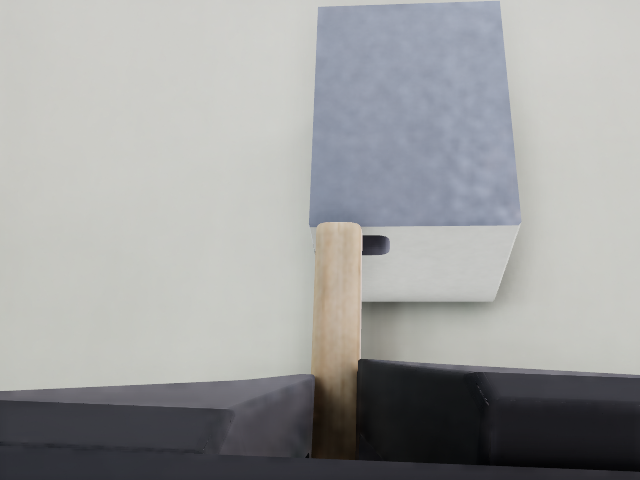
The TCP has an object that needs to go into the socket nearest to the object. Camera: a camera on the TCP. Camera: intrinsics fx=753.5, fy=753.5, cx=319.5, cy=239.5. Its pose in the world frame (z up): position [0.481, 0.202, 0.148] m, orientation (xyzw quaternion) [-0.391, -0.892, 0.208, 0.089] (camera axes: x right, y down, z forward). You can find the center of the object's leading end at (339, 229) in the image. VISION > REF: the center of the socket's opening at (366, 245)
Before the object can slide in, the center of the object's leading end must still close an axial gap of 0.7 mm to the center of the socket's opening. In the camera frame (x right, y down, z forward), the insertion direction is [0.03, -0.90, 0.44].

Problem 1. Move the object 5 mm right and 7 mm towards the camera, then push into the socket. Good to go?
No. That move goes the wrong way. Tilt the object's rear end 4° towards the camera, pivoting on its leading end. Move the object 5 mm right and 7 mm away from the camera. Then guide it straight in.
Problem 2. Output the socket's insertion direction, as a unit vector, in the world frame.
[-0.76, -0.66, 0.00]
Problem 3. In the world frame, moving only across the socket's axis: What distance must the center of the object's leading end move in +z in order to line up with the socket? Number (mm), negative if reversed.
-7
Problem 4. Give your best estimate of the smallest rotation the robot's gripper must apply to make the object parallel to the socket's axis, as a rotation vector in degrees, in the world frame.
[3, -3, 0]
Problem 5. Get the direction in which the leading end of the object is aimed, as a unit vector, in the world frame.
[-0.75, -0.65, 0.07]
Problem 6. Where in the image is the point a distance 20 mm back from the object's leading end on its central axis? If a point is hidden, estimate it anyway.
(336, 346)
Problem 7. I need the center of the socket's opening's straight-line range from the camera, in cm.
13.4 cm
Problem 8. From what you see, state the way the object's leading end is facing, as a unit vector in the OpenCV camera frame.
[0.03, -0.93, 0.37]
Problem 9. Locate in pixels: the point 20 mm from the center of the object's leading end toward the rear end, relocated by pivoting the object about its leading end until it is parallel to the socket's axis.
(337, 343)
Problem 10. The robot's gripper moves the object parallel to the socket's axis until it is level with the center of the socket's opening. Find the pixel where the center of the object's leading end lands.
(339, 226)
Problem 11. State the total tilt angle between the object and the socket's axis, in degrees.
4
